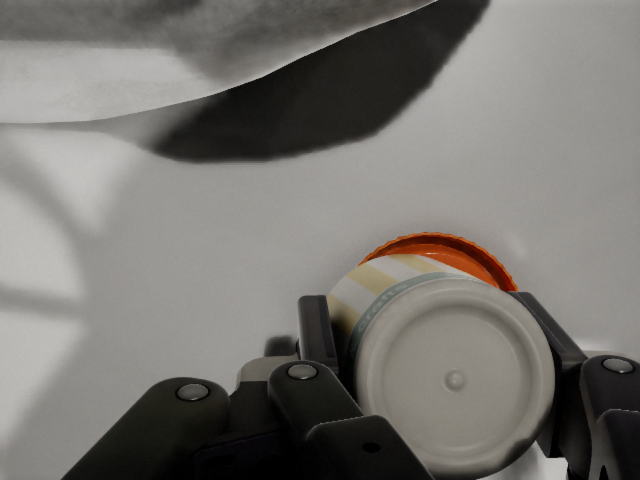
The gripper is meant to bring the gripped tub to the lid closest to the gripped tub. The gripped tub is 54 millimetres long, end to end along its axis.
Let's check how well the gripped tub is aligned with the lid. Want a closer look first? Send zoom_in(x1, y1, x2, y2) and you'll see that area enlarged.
zoom_in(190, 90, 580, 480)
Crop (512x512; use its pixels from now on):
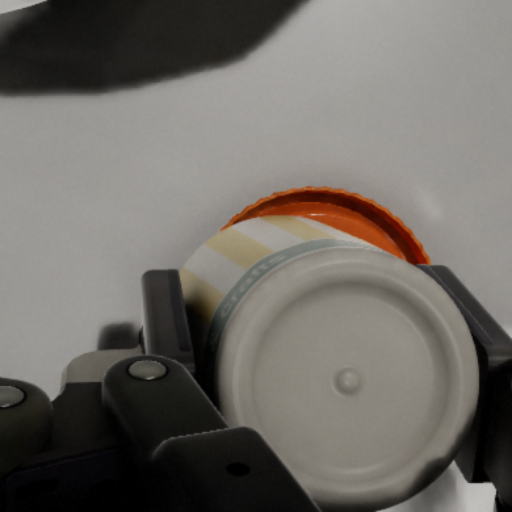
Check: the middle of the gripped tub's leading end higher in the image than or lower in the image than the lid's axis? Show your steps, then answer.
Leading end at [280, 333], lid at [318, 314]
Gap along the axis ≈ 4.7 mm
Pushed straight on, it lands at [276, 330]
Its miss has a component of 15.9 px toward the bottom of the picture
Scale that way ≈ 5.0 px/mm
Offset = 15.9 / 5.0 = 3.2 mm
Answer: lower
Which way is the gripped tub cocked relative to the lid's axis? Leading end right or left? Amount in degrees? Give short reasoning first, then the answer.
Leading end at [280, 333]
50 mm back along its center line: [344, 377]
If it were straight, that would be at [338, 372]
The difference has a component of 6.1 px right
At about 6.89 px/mm, that's 6.1 / 6.89 = 0.9 mm
Its rear end leans asin(0.9 / 50) = 1° that way, so its leading end points left
Answer: 1° left
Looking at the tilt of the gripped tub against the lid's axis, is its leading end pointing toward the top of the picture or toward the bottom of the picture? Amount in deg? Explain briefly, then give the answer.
Leading end at [280, 333]
50 mm back along its center line: [344, 377]
If it were straight, that would be at [338, 372]
The difference has a component of 5.4 px toward the bottom of the picture
At about 7.0 px/mm, that's 5.4 / 7.0 = 0.8 mm
Its rear end leans asin(0.8 / 50) = 1° that way, so its leading end points toward the top of the picture
Answer: 1° up
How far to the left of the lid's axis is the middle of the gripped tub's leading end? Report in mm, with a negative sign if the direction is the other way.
8.5
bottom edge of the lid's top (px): [318, 420]
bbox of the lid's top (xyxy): [213, 209, 421, 420]
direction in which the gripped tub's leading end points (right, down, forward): [-0.07, 0.01, 1.00]
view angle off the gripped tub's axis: 13°
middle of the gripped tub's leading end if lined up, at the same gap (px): [323, 316]
